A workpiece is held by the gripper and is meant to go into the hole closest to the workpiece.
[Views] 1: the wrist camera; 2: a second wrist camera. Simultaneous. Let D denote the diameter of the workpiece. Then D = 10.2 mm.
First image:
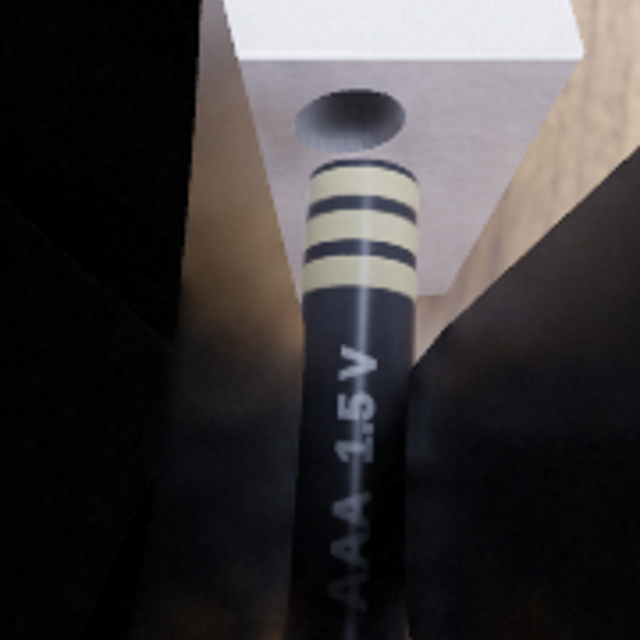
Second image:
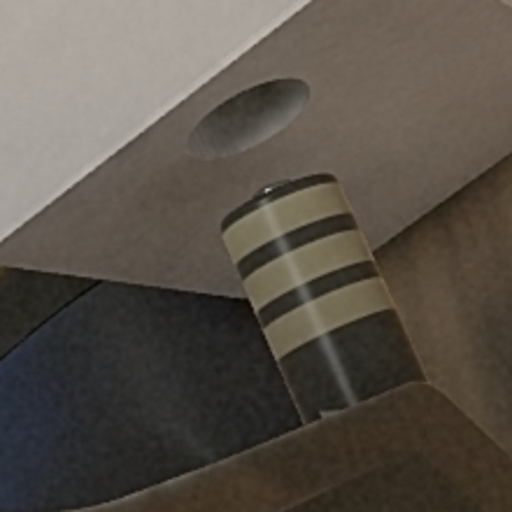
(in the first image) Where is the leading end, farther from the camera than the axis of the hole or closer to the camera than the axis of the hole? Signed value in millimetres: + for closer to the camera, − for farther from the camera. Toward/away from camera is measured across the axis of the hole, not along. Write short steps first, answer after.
The first image: leading end at [364, 169], hole at [349, 123]
The second image: leading end at [271, 188], hole at [248, 119]
Let g be the gap along the axis, d the offset away from the first image's camera, and s the offset to the right in the first image
s ≈ 0.8 mm
In the first image it looks 4.4 mm out along the axis: 0.83 g + 0.55 d = 4.4
In the second image it looks -1.0 mm across the axis (right is positive): 0.54 d + 0.84 s = -1.0
Solving: g = 7.4 mm, d = -3.1 mm
Answer: 3.1
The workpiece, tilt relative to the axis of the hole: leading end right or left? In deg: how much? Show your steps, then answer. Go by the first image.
Leading end at [364, 169]
30 mm back along its center line: [348, 508]
If it were straight, that would be at [407, 502]
The difference has a component of 59.9 px left
At about 12.67 px/mm, that's 59.9 / 12.67 = 4.7 mm
Its tail end leans asin(4.7 / 30) = 9° that way, so its leading end points right
Answer: Right, 9°
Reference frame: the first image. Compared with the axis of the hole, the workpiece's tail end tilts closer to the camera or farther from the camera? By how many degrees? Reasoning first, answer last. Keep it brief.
If it were straight, the workpiece would be seen about 60° from end-on
It's seen about 65° from end-on
Its tail end leans 65 - 60 = 5° farther from the camera, so its leading end points closer to the camera
Answer: Farther, 5°
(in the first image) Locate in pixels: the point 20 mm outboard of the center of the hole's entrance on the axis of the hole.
[373, 308]
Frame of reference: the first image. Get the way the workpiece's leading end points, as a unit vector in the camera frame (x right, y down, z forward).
[0.04, -0.93, 0.37]
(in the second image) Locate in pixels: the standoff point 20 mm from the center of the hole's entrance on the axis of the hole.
[362, 325]
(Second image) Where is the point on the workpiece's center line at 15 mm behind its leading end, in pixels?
[348, 361]
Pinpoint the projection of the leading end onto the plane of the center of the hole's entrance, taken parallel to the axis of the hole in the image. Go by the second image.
[230, 112]
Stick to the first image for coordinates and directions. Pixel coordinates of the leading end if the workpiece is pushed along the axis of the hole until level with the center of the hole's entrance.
[355, 104]
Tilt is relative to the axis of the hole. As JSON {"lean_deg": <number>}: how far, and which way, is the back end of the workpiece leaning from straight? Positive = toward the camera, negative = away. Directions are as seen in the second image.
{"lean_deg": -9}
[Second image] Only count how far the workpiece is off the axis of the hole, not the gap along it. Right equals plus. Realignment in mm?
1.1 mm
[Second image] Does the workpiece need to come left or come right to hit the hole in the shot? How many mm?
Right, 1.1 mm
